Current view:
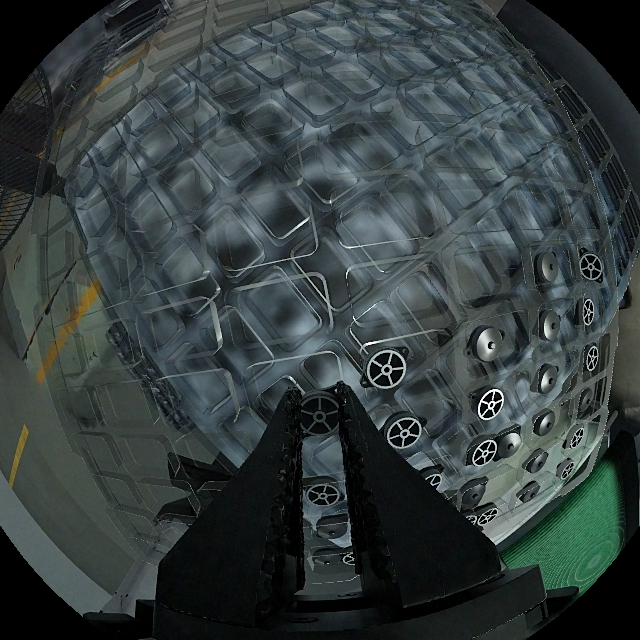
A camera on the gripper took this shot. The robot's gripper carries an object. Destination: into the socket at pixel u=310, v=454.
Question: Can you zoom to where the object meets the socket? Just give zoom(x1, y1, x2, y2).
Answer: zoom(180, 200, 470, 490)
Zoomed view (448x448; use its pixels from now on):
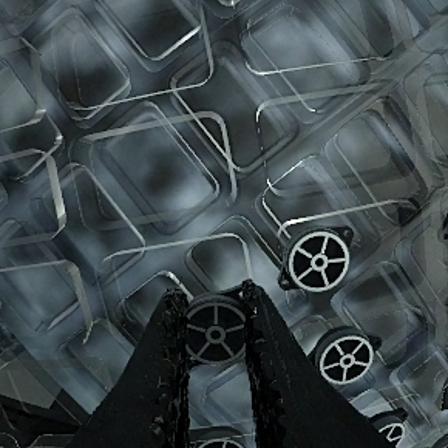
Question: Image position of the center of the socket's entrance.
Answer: (201, 392)
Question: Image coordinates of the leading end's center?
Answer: (215, 325)
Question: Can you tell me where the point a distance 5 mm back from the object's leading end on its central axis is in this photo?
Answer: (215, 332)
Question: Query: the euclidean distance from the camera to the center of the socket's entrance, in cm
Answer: 12.6 cm
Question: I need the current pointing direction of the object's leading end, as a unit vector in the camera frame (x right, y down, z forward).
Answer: [0.00, -0.02, 1.00]
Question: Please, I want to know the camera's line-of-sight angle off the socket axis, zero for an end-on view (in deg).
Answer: 34 degrees
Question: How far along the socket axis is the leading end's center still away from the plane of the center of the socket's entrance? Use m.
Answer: 0.0044 m
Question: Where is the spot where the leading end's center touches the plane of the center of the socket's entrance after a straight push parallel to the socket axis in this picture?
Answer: (215, 318)
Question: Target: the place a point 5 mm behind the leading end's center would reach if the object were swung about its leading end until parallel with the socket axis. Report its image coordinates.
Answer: (215, 333)
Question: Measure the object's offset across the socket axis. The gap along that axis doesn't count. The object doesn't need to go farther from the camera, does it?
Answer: Yes, it does.
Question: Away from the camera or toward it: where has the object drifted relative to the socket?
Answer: Toward it
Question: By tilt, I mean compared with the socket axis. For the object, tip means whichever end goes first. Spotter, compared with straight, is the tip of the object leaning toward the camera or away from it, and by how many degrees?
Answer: Away from the camera, 4°
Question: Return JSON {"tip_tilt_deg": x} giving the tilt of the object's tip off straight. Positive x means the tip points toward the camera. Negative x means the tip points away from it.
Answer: {"tip_tilt_deg": -4}
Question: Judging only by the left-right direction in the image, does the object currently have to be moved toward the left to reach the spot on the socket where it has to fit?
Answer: Yes
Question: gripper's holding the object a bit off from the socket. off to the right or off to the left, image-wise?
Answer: to the right
